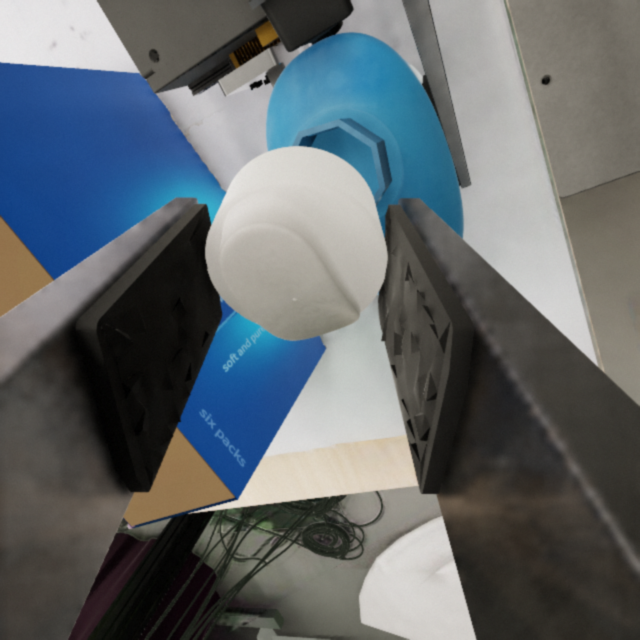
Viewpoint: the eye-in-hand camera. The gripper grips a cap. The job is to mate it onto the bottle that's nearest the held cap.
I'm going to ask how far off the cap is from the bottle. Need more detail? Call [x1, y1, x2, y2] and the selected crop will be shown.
[190, 100, 460, 370]
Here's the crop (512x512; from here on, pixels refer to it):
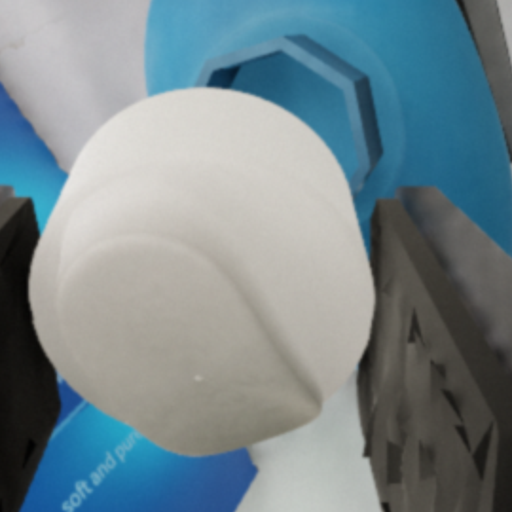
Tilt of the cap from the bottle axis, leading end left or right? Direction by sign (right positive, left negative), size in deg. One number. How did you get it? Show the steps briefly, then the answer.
Leading end at (209, 235)
20 mm back along its center line: (200, 346)
If it were straight, that would be at (135, 290)
The difference has a component of 56.2 px right
At about 10.64 px/mm, that's 56.2 / 10.64 = 5.3 mm
Its tail end leans asin(5.3 / 20) = 15° that way, so its leading end points left
Answer: -15
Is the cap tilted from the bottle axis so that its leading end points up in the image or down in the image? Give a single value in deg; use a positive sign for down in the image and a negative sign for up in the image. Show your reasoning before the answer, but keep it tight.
Leading end at (209, 235)
20 mm back along its center line: (200, 346)
If it were straight, that would be at (135, 290)
The difference has a component of 56.5 px down in the image
At about 10.74 px/mm, that's 56.5 / 10.74 = 5.3 mm
Its tail end leans asin(5.3 / 20) = 15° that way, so its leading end points up in the image
Answer: -15
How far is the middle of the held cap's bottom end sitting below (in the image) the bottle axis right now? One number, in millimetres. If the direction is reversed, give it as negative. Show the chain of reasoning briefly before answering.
Leading end at (209, 235), bottle at (268, 150)
Gap along the axis ≈ 22.3 mm
Pushed straight on, it lands at (263, 196)
Its miss has a component of 45.8 px down in the image
Scale that way ≈ 7.88 px/mm
Offset = 45.8 / 7.88 = 5.8 mm
Answer: 5.8
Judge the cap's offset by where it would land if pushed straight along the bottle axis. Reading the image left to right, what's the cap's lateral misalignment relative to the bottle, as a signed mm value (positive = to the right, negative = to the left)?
-0.7 mm
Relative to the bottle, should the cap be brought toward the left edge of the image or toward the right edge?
It should be brought toward the right edge.
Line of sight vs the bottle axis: 17°
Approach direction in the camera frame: [0.28, -0.43, 0.86]
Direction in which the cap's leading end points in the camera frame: [0.01, -0.67, 0.74]
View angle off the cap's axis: 29°
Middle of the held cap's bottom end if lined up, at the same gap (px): (214, 181)
